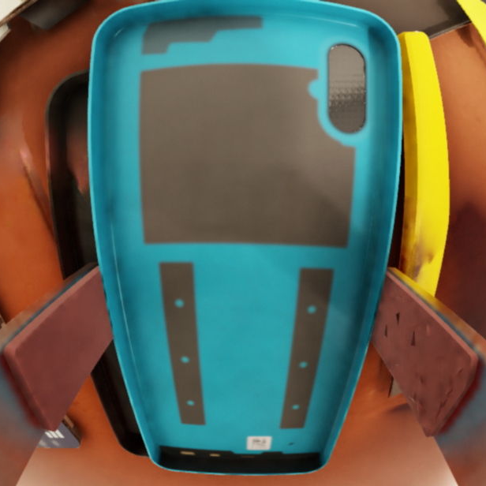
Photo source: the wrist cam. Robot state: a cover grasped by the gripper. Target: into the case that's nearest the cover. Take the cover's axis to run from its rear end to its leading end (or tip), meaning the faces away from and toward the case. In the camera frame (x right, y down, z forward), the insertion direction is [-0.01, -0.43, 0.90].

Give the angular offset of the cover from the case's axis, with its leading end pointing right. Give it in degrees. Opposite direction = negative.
1.0
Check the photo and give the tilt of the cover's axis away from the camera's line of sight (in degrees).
24.3°
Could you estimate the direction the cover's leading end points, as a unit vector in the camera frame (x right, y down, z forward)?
[0.01, -0.43, 0.90]
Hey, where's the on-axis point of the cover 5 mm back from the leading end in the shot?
(241, 303)
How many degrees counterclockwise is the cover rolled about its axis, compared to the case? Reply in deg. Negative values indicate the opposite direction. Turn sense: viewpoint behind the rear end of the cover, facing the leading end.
-0.8
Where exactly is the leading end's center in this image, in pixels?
(241, 295)
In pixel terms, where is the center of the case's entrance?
(174, 317)
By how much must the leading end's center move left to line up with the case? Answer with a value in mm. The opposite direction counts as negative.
19
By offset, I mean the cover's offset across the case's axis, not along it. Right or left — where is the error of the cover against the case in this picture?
Right
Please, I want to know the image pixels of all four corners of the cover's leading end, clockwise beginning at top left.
(110, 27), (383, 31), (320, 457), (158, 453)
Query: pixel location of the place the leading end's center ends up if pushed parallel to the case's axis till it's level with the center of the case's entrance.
(241, 285)
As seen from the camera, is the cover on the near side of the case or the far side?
near
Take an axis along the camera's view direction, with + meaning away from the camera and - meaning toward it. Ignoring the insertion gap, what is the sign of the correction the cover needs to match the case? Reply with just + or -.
+
